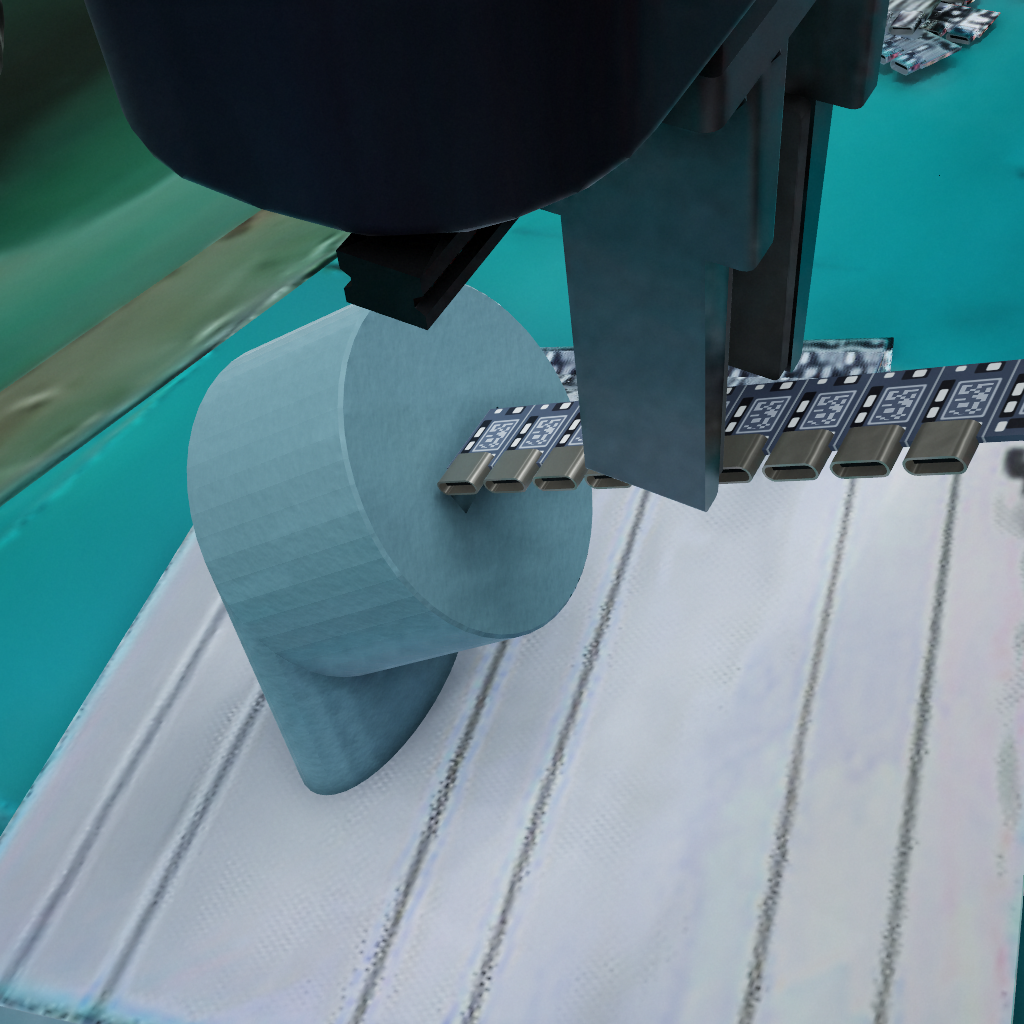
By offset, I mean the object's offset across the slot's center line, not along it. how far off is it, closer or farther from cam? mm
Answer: closer, 6 mm
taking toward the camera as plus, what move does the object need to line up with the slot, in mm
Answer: -6 mm
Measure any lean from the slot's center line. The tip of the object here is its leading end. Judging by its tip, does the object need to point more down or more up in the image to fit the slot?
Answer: down
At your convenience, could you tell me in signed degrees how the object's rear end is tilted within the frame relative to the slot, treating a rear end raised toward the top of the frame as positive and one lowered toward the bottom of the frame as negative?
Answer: -10°
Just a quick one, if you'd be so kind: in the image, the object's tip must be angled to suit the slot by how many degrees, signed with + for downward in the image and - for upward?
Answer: +10°
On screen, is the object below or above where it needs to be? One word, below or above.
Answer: above
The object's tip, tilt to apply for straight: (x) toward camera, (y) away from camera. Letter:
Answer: x
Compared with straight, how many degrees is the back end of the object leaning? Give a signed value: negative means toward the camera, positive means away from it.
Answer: -7°
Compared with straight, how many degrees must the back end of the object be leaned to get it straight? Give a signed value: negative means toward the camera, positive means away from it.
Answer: +7°
